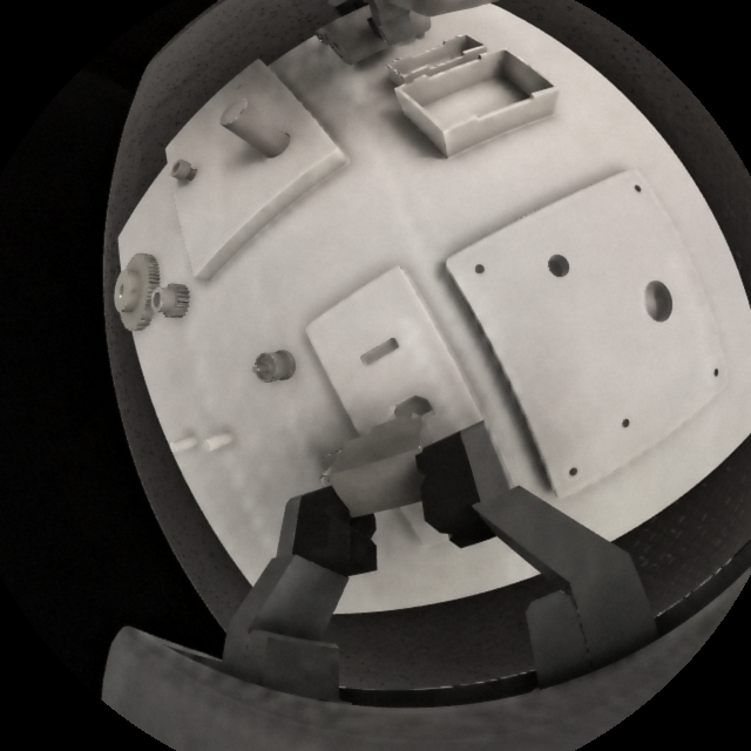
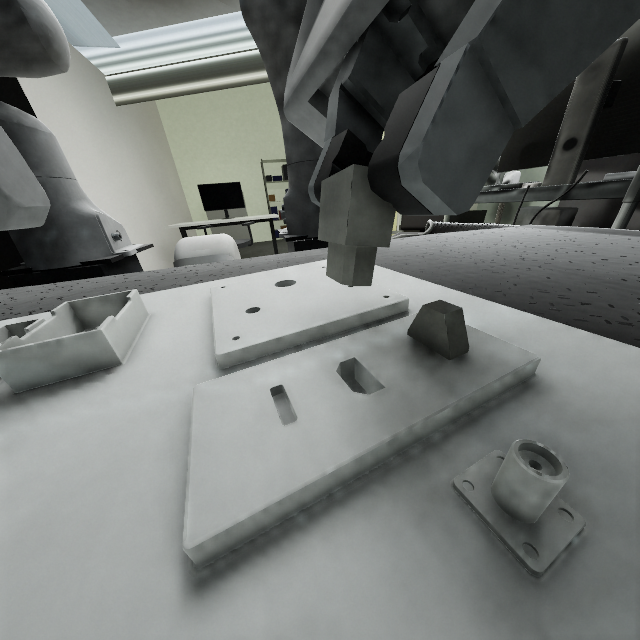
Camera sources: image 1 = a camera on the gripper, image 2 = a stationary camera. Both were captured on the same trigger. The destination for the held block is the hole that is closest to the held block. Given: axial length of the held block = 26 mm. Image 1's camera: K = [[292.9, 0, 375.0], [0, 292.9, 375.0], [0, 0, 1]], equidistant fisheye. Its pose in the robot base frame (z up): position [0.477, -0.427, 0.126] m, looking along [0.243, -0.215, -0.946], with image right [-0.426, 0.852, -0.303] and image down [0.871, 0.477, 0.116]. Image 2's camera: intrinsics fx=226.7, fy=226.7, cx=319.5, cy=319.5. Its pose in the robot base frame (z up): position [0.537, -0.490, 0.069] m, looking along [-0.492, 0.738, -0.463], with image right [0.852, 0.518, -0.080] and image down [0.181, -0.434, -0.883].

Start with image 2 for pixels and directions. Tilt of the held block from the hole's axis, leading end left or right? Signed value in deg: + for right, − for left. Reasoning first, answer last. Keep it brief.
Leading end at (345, 279)
20 mm back along its center line: (353, 204)
If it were straight, that would be at (343, 204)
The difference has a component of 10.6 px right
At about 3.87 px/mm, that's 10.6 / 3.87 = 2.7 mm
Its tail end leans asin(2.7 / 20) = 8° that way, so its leading end points left
=> -8

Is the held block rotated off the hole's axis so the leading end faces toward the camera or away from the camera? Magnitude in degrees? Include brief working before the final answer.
If it were straight, the held block would be seen about 72° from end-on
It's seen about 79° from end-on
Its tail end leans 79 - 72 = 7° away from the camera, so its leading end points toward the camera
=> 7° toward

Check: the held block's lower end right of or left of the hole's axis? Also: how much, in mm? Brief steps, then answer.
Leading end at (345, 279), hole at (356, 375)
Gap along the axis ≈ 34.0 mm
Pushed straight in, it lands at (348, 368)
Its miss has a component of 8.2 px left
Scale that way ≈ 2.81 px/mm
Offset = 8.2 / 2.81 = 2.9 mm
=> 2.9 mm left

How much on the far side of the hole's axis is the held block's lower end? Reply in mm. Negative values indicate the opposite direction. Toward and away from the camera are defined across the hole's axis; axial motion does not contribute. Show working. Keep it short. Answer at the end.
Image 2: leading end at (345, 279), hole at (356, 375)
Image 1: leading end at (397, 432), hole at (408, 412)
Let g be the gap along the axis, d the offset away from image 2's camera, and s the offset to the right in image 2
s ≈ -2.9 mm
In image 2 it looks 27.6 mm out along the axis: 0.75 g + 0.66 d + 0.02 s = 27.6
In image 1 it looks 6.3 mm out along the axis: 0.31 g - 0.55 d + 0.78 s = 6.3
Solving: g = 33.8 mm, d = 3.5 mm
=> 3.5
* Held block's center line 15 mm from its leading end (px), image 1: (390, 459)
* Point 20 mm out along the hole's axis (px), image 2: (356, 326)
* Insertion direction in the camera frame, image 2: [0.08, 0.88, 0.46]
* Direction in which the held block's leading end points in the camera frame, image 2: [-0.07, 0.93, 0.36]
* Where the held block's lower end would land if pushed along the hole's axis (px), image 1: (417, 406)

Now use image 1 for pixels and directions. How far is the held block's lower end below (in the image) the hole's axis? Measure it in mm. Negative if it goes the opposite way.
-2.8

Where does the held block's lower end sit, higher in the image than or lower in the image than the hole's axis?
Higher
